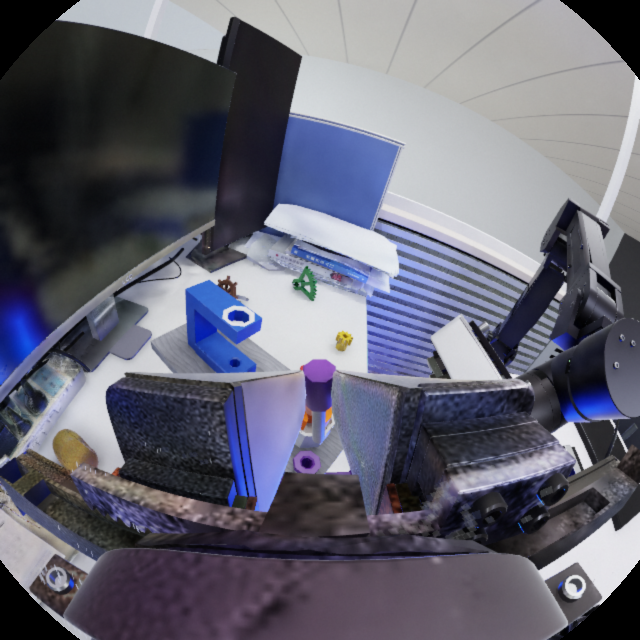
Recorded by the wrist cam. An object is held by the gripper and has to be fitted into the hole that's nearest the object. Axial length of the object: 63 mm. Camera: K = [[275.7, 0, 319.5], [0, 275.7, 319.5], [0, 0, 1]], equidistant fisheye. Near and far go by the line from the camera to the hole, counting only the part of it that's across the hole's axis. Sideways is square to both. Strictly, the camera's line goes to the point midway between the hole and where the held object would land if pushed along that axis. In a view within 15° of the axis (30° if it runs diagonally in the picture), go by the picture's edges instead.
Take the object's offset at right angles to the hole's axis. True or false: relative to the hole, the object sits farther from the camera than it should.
True

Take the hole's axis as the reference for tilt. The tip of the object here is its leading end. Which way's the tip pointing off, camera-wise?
Away from the camera.

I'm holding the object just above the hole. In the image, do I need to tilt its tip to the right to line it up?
No

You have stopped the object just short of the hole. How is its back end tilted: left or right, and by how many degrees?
Left, 12°
